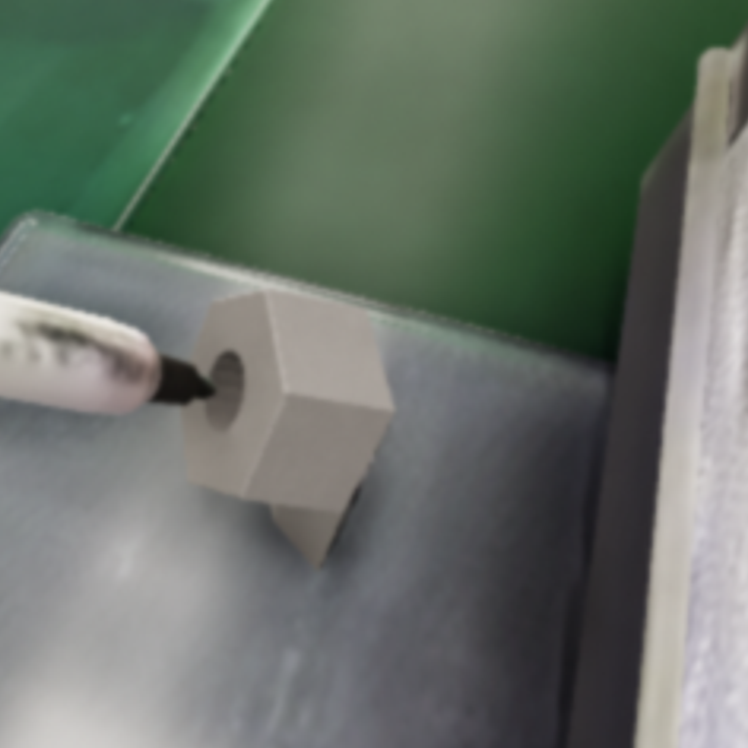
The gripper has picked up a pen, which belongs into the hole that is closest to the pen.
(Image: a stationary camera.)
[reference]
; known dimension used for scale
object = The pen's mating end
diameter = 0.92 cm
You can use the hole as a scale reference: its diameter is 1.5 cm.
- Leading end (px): (213, 390)
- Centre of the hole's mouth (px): (223, 391)
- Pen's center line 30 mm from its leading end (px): (74, 360)
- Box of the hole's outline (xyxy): [204, 350, 244, 432]
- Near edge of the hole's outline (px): (243, 394)
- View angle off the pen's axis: 51°
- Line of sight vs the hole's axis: 64°
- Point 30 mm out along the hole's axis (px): (66, 364)
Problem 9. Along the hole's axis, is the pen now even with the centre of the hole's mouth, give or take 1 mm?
Yes
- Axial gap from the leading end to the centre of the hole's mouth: 1 mm
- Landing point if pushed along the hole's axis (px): (216, 390)
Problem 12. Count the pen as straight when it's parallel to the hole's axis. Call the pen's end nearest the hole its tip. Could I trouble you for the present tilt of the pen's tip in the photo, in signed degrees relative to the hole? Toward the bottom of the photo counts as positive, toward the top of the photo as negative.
+2°
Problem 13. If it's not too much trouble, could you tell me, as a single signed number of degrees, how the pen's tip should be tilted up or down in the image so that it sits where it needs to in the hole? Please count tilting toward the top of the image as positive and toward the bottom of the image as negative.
+2°
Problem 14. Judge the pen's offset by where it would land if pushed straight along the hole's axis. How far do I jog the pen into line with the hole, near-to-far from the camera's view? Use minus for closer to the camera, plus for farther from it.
-3 mm
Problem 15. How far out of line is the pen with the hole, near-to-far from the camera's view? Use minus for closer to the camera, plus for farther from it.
+3 mm
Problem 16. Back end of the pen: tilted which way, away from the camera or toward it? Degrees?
Toward the camera, 13°
